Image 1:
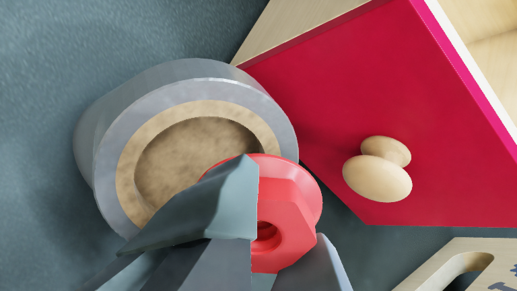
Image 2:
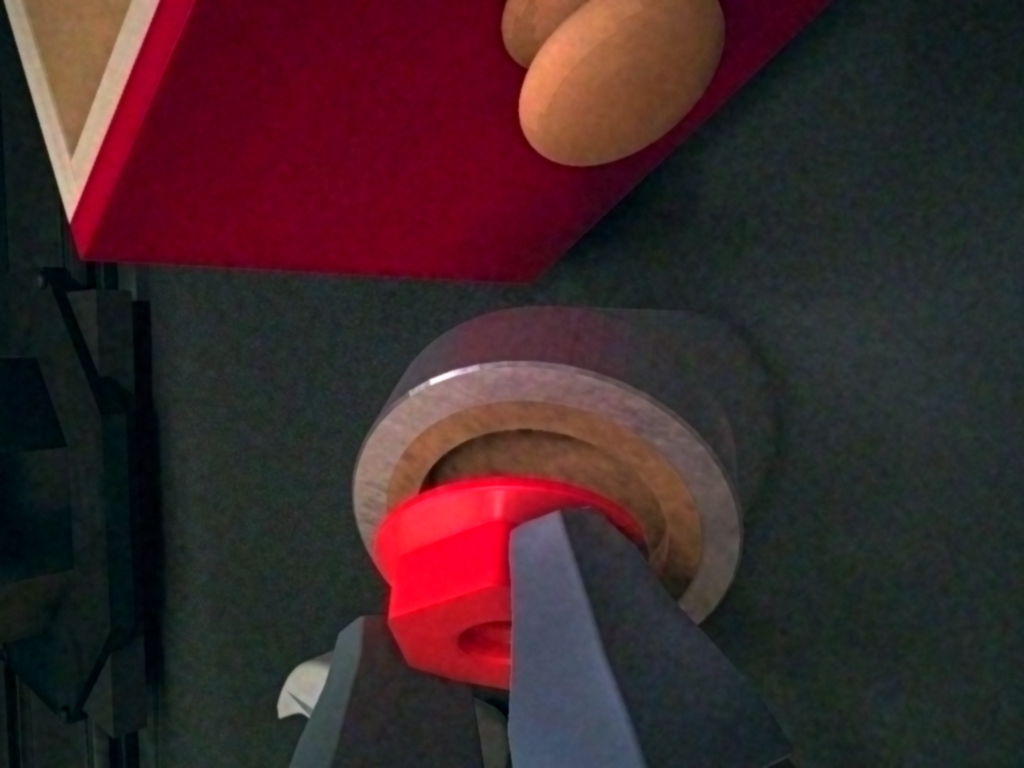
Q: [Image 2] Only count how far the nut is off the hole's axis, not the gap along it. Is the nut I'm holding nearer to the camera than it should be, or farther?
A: It's nearer than it should be.
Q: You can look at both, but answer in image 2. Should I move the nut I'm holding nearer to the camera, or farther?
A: I should move it farther.
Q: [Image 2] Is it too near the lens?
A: Yes
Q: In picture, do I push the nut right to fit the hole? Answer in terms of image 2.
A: Yes
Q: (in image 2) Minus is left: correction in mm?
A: 3.2 mm
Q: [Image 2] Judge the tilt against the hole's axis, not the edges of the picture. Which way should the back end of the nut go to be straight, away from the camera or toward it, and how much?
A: Toward the camera, 14.9 degrees.
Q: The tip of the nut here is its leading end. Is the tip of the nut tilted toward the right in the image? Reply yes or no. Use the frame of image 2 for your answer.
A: no
